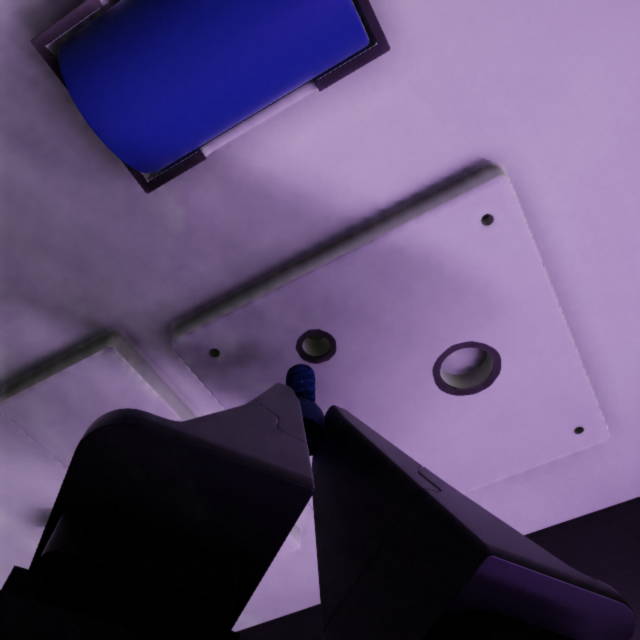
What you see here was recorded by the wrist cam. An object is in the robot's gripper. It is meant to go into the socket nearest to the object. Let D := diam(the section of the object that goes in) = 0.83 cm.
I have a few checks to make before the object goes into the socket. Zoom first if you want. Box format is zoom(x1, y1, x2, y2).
zoom(240, 310, 350, 420)
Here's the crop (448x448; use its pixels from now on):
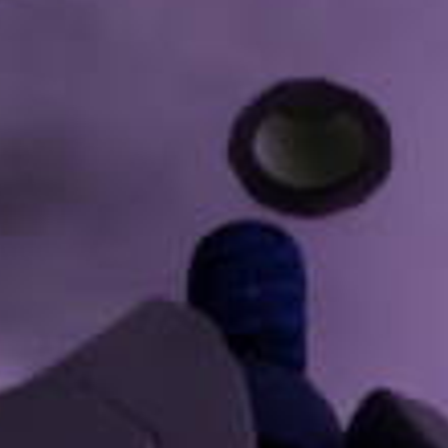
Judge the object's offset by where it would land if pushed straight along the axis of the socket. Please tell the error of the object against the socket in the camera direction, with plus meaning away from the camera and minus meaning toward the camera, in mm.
-0.6 mm
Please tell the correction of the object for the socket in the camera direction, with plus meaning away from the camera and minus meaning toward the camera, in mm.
+0.6 mm
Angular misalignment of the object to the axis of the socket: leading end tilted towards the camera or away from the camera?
away
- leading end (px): (247, 269)
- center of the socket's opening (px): (311, 149)
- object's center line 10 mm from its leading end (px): (244, 350)
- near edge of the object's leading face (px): (247, 218)
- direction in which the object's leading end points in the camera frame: [-0.01, -0.45, 0.89]
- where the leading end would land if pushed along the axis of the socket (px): (250, 143)
